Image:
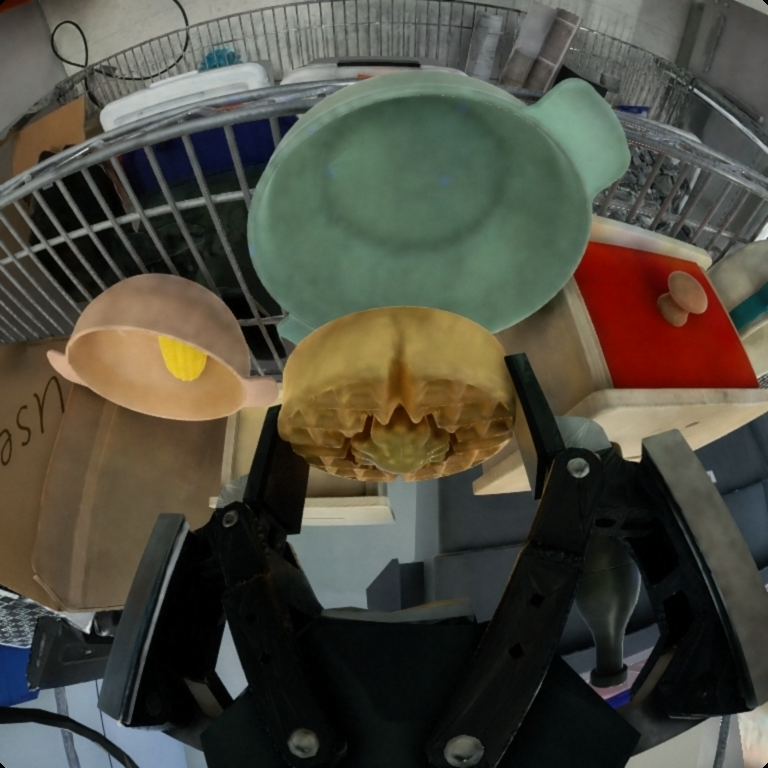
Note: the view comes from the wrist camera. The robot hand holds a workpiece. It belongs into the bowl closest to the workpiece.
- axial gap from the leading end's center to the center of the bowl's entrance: 37.0 mm
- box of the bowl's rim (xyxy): [254, 95, 583, 346]
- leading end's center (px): [396, 383]
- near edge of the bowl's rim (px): [412, 94]
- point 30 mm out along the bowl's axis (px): [435, 327]

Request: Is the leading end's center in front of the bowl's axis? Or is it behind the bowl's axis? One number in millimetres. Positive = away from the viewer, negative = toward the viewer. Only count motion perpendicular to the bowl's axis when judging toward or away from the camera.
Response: 19.6

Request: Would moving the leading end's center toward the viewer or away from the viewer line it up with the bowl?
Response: toward

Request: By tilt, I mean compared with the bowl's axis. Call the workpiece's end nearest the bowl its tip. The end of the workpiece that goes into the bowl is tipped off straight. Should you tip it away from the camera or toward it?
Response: toward

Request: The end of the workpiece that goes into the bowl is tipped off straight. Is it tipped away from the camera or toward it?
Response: away
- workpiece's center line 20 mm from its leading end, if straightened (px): [400, 441]
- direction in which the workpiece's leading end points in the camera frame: [-0.02, -0.81, 0.58]
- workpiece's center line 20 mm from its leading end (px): [399, 437]
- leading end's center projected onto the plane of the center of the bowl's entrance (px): [391, 296]
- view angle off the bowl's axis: 44 degrees
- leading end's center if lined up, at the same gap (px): [437, 348]
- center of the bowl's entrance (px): [424, 256]
